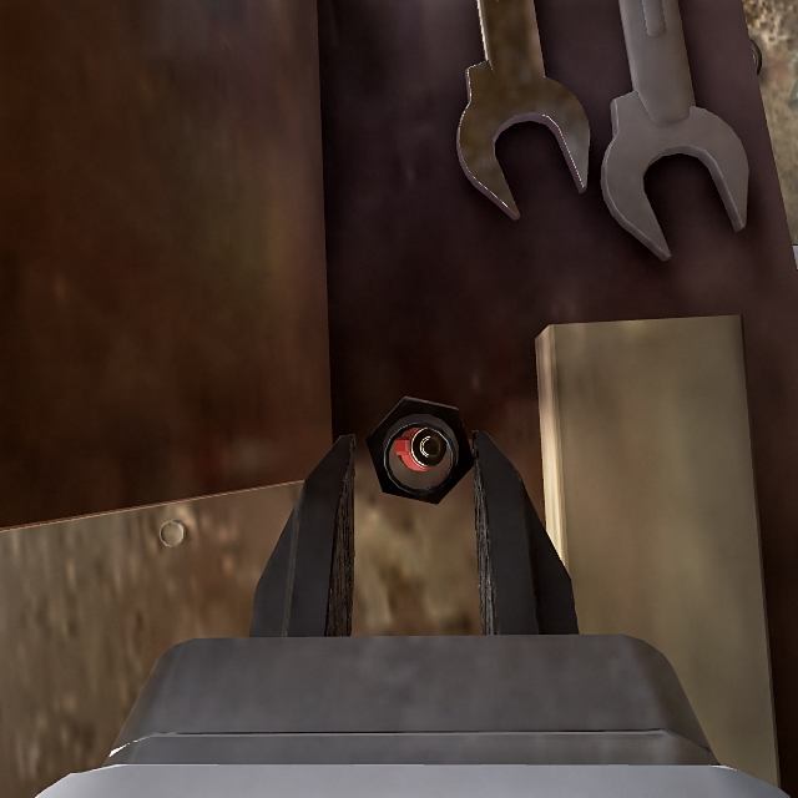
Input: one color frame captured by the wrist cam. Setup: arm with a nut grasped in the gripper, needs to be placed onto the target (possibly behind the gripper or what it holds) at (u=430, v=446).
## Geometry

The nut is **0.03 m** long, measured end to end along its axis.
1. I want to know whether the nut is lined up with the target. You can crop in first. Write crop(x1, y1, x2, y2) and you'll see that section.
crop(340, 380, 500, 540)
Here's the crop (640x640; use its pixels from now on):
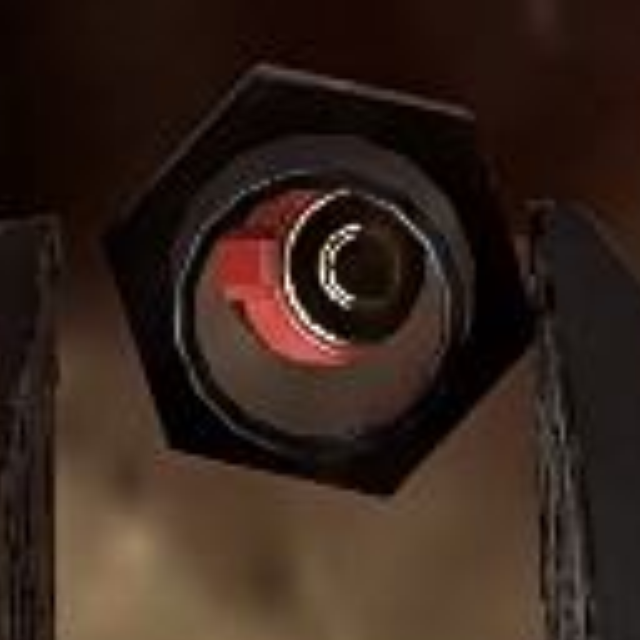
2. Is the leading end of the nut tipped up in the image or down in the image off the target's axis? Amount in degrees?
up, 5 deg
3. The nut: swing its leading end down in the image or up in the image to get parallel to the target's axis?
down
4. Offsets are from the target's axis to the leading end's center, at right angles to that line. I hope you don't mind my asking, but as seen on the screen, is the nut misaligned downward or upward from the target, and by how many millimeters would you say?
Upward, 0.6 mm
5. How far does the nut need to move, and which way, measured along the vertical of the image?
0.6 mm toward the bottom
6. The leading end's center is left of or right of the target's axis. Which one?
left
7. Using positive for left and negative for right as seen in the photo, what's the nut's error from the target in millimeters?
+2.3 mm
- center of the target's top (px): (362,267)
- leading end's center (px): (322,258)
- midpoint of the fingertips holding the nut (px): (318,186)
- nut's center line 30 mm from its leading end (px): (318,314)
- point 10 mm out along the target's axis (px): (361,268)
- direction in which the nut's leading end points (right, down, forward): [0.04, -0.03, 1.00]
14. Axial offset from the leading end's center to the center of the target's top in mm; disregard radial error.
Hard to tell from nearly end-on: probably 11 to 31 mm. A side view would help.
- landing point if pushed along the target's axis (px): (327,258)
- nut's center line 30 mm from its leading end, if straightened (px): (310,260)
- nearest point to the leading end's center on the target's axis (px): (360,268)
